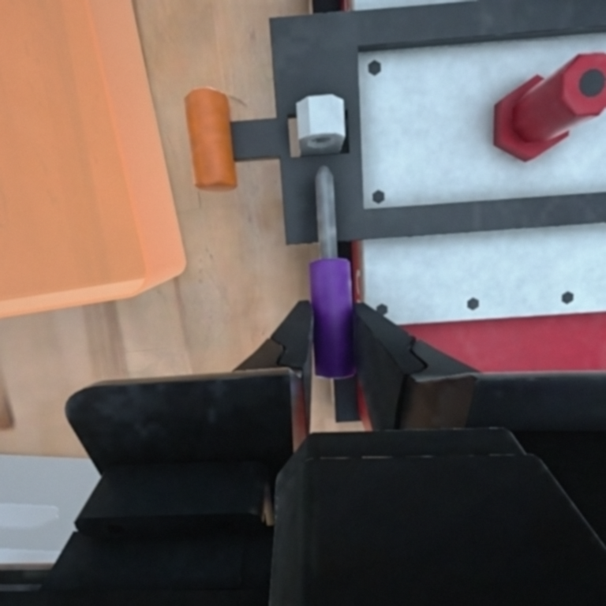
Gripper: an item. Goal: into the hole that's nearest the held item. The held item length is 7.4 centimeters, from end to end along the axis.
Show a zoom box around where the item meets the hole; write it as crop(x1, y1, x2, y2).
crop(230, 90, 400, 260)
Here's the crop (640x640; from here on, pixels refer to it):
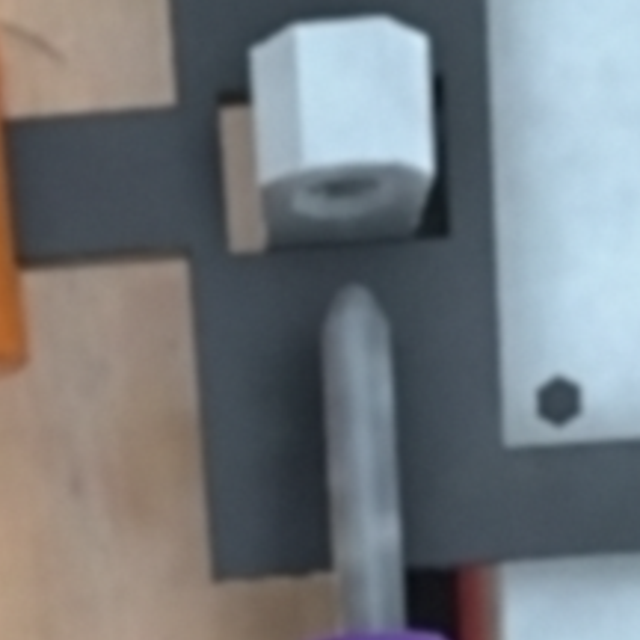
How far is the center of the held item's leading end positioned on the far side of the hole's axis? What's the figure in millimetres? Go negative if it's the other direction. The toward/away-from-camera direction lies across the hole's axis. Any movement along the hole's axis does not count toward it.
-1.6
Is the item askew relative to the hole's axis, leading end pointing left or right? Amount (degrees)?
0°
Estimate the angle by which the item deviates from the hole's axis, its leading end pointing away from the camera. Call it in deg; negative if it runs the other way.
+12
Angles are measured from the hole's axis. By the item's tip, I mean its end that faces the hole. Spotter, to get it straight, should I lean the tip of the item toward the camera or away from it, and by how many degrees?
Toward the camera, 12°
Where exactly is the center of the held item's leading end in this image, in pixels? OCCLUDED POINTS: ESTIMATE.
(352, 290)
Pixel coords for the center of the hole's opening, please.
(344, 197)
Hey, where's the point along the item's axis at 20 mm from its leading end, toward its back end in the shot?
(363, 496)
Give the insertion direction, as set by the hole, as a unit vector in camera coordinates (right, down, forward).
[-0.07, -0.99, -0.16]
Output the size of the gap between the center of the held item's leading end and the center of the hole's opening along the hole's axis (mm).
8.9
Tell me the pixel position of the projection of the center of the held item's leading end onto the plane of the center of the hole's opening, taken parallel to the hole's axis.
(347, 191)
